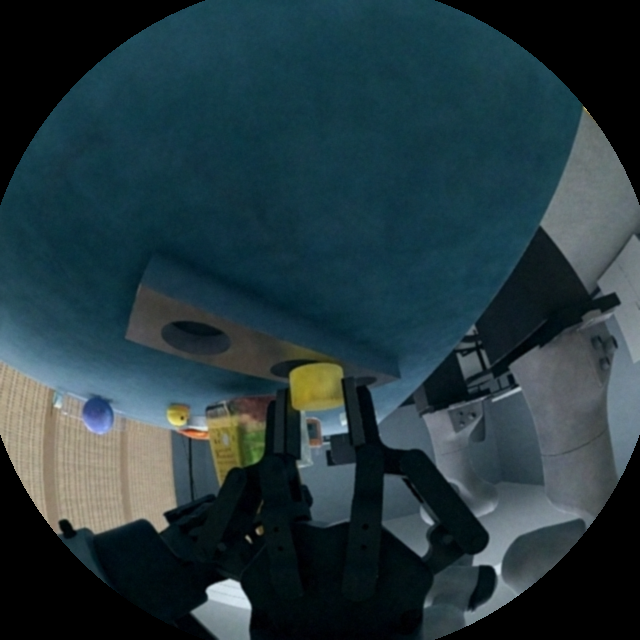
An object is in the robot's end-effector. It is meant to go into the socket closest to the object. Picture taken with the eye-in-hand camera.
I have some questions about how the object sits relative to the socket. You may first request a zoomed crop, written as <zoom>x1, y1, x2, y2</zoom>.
<zoom>230, 270, 400, 440</zoom>
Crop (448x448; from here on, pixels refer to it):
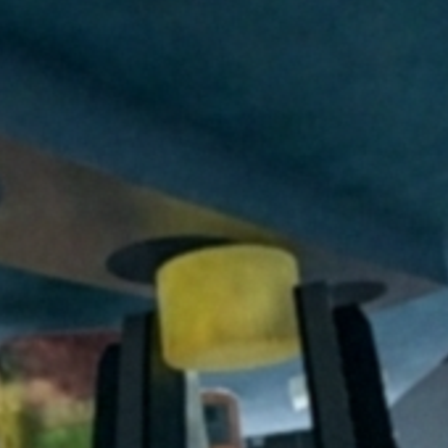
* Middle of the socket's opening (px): [179, 263]
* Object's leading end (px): [226, 270]
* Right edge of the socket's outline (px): [253, 256]
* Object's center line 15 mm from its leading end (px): [234, 337]
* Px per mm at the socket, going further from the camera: 1.6
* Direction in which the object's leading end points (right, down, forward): [-0.11, -0.85, 0.52]
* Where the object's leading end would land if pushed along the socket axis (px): [226, 264]
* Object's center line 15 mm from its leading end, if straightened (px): [233, 337]
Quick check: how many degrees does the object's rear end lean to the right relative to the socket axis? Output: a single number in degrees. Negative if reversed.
0
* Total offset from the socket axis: 10 mm
